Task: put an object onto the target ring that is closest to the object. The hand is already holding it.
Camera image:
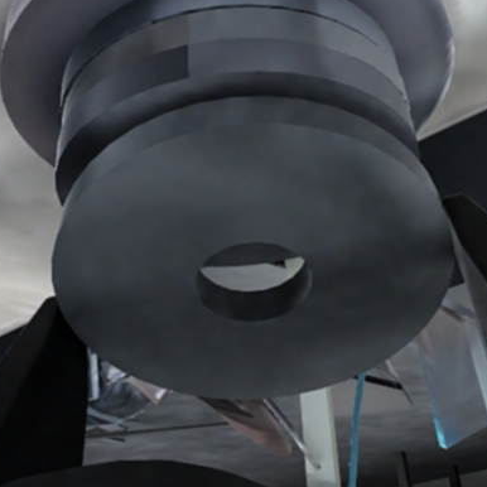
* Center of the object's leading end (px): [251, 253]
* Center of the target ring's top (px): [238, 188]
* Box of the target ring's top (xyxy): [56, 70, 420, 266]
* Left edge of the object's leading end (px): [61, 268]
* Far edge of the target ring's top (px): [246, 266]
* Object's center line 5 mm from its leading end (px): [252, 273]
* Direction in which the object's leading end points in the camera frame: [-0.03, -0.60, 0.80]
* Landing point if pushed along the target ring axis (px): [245, 187]
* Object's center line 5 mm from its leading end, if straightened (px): [253, 277]
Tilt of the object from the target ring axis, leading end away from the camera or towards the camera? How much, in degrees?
17° away
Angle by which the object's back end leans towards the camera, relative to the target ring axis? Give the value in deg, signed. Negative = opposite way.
17
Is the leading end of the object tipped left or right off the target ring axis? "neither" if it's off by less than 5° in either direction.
neither
